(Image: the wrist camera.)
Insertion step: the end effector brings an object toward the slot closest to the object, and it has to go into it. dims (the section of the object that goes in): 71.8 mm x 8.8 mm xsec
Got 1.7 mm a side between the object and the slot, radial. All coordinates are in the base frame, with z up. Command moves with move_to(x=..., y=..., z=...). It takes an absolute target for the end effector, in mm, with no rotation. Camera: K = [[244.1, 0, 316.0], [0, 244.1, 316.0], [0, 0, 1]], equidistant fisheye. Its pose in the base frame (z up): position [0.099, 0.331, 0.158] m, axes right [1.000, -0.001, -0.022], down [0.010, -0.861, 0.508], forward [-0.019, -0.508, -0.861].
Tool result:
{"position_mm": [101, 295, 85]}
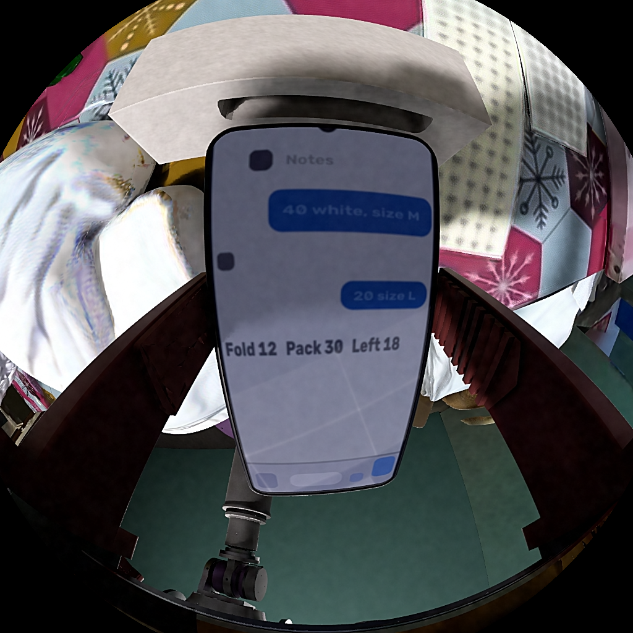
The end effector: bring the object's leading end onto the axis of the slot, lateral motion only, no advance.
move_to(x=102, y=293, z=81)

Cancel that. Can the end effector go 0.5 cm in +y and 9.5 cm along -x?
move_to(x=6, y=300, z=85)
